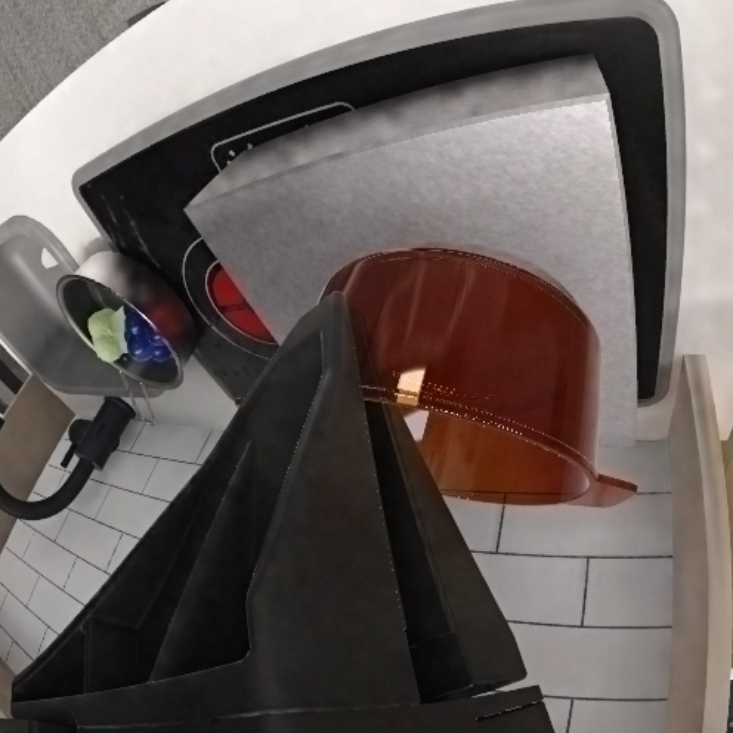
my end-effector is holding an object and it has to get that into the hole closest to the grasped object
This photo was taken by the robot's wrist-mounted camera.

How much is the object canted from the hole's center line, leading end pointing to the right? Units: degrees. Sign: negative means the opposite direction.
1
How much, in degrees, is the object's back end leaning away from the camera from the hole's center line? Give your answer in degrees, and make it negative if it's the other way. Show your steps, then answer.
Leading end at [459, 334]
30 mm back along its center line: [435, 433]
If it were straight, that would be at [439, 422]
The difference has a component of 14.8 px further from the camera
At about 2.04 px/mm, that's 14.8 / 2.04 = 7.3 mm
Its back end leans asin(7.3 / 30) = 14° that way, so its leading end points nearer to the camera
Final answer: 14
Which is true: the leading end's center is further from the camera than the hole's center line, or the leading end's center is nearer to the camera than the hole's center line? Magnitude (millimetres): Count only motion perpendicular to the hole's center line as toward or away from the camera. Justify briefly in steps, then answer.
Leading end at [459, 334], hole at [462, 345]
Gap along the axis ≈ 14.6 mm
Pushed straight in, it lands at [467, 300]
Its miss has a component of 45.3 px nearer to the camera
Scale that way ≈ 2.16 px/mm
Offset = 45.3 / 2.16 = 21.0 mm
Final answer: nearer, 21.0 mm
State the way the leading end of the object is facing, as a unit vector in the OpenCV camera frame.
[0.24, -0.87, 0.44]
